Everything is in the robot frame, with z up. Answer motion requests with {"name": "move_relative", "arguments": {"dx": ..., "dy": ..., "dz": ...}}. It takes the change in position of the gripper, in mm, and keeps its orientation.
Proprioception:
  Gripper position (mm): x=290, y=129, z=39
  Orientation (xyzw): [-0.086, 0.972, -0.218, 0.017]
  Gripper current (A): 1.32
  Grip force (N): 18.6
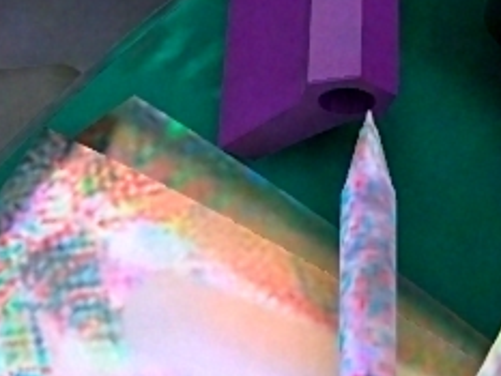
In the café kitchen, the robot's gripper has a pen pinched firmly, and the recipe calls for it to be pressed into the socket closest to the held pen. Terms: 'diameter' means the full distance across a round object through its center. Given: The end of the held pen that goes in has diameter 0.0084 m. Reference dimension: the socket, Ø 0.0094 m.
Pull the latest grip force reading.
18.6 N
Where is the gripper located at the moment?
x=290, y=129, z=39
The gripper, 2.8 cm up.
{"name": "move_relative", "arguments": {"dx": 0, "dy": 0, "dz": 28}}
